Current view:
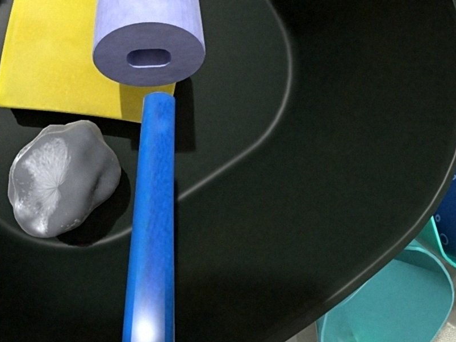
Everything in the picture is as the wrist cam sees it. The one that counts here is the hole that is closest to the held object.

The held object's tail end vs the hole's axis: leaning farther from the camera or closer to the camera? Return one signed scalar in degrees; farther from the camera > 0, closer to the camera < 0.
-4
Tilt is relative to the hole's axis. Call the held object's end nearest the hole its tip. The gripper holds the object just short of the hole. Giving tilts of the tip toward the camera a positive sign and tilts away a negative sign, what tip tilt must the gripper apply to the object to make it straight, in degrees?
+4°
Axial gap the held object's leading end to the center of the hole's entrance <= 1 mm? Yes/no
no
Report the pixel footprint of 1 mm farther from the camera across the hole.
1.9
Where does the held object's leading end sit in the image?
(159, 95)
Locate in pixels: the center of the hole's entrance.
(148, 58)
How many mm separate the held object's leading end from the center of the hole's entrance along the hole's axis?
13.8 mm
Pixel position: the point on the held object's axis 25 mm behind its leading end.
(155, 173)
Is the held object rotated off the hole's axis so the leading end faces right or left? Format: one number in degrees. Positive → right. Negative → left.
4
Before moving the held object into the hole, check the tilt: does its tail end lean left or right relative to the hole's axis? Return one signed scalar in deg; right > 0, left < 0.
-4
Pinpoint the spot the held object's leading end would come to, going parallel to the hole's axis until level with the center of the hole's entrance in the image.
(158, 59)
